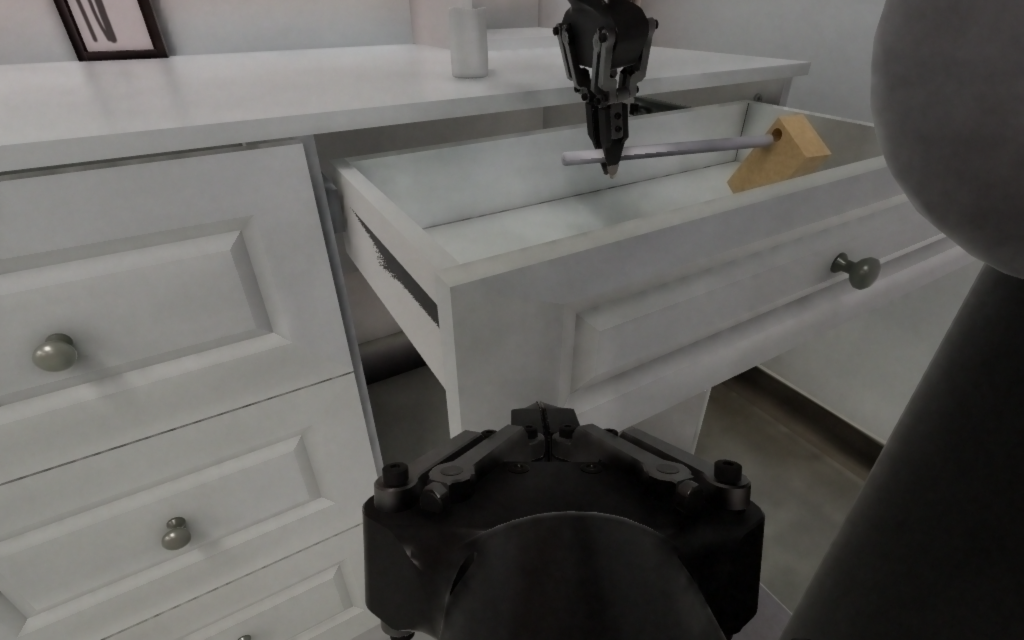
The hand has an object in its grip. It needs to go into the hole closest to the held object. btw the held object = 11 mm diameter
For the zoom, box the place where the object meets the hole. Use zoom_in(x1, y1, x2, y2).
zoom_in(720, 100, 820, 200)
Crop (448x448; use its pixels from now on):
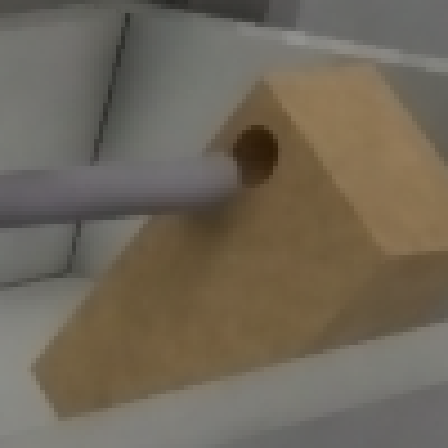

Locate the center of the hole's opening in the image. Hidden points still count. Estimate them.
(254, 156)

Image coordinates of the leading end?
(223, 180)

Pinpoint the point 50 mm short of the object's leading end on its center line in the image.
(30, 198)

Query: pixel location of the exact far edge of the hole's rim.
(230, 159)

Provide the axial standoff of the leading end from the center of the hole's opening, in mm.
6.3 mm

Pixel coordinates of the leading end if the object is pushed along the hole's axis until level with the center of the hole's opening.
(247, 178)

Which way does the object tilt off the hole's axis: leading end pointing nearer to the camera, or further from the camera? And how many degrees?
0 degrees
